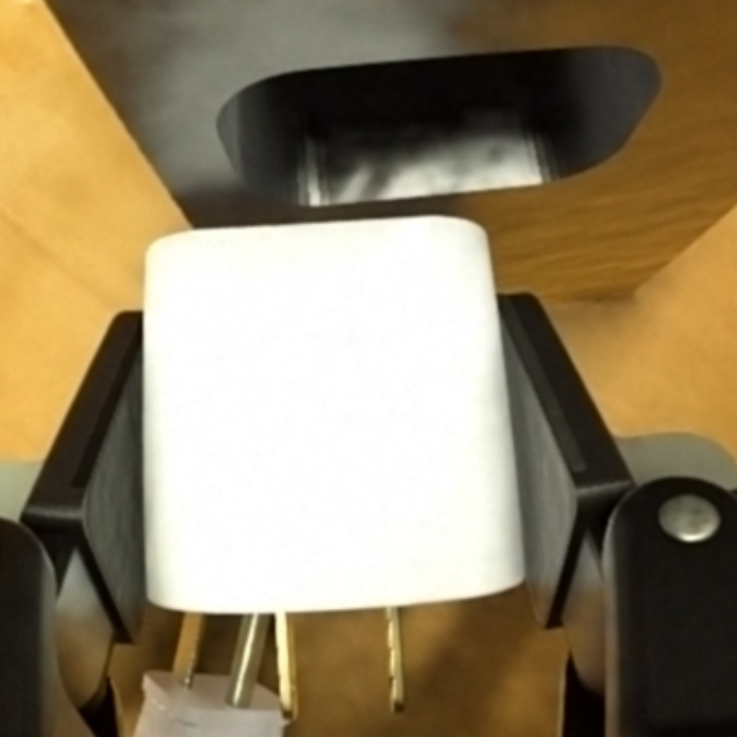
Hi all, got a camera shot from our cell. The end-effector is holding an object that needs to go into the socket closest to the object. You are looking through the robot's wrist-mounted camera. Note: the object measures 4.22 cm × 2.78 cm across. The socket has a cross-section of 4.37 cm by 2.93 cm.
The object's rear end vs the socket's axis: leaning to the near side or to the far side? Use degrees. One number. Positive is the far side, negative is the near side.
-1
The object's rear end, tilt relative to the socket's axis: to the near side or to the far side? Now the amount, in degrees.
1 deg to the near side
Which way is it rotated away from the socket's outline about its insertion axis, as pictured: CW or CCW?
CW
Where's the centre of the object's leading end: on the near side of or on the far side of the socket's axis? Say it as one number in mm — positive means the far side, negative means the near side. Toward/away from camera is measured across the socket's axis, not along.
23.1
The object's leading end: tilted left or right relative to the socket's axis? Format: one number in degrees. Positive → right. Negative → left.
1
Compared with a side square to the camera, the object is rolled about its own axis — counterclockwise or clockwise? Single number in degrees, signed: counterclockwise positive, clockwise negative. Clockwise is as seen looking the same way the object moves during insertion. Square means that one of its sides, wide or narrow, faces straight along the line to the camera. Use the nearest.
1
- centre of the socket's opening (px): [443, 137]
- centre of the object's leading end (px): [317, 261]
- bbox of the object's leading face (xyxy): [147, 214, 486, 296]
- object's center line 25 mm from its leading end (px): [328, 456]
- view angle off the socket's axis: 63 deg
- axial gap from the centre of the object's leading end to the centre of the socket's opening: 4.1 mm
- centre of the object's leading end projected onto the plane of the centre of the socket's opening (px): [315, 232]
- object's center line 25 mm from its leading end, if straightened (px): [332, 456]
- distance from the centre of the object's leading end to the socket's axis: 28.0 mm
